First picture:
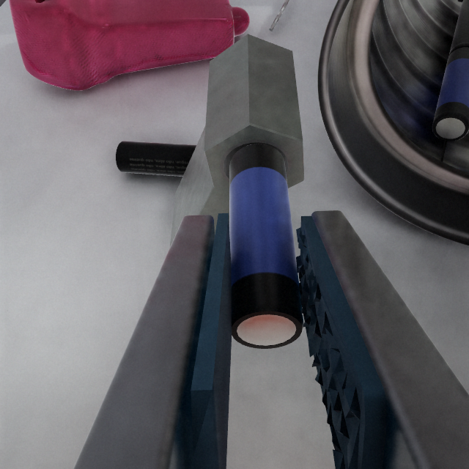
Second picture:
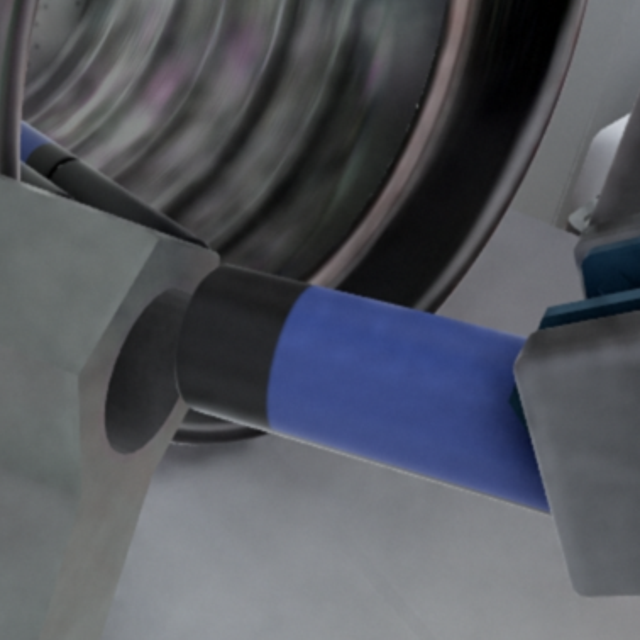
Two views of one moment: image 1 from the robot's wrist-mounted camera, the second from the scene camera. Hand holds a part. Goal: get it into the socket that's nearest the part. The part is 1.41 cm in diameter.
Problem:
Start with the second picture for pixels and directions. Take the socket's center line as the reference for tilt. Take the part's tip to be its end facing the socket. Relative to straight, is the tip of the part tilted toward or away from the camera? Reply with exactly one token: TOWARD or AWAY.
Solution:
AWAY
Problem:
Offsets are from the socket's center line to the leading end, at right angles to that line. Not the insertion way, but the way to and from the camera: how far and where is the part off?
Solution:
3.0 mm too close to the camera
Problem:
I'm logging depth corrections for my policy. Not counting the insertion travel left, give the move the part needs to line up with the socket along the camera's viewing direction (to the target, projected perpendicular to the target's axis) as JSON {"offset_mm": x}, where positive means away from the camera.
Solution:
{"offset_mm": 3.0}
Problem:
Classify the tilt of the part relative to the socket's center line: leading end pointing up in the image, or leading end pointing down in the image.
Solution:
down
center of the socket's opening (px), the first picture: (255, 166)
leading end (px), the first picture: (257, 161)
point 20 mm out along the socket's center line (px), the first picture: (257, 224)
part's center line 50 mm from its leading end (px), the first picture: (266, 329)
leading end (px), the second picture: (195, 333)
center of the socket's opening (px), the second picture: (153, 372)
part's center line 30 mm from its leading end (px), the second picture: (501, 416)
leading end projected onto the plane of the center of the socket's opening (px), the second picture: (160, 319)
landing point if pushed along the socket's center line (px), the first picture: (256, 150)
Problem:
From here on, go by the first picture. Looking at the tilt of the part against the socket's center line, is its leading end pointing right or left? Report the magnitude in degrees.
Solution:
left, 1 degree
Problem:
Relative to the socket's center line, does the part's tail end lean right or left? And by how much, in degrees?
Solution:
right, 1 degree
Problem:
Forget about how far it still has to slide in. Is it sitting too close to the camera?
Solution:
Yes
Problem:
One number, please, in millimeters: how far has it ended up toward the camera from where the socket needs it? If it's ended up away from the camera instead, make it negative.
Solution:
+5.9 mm
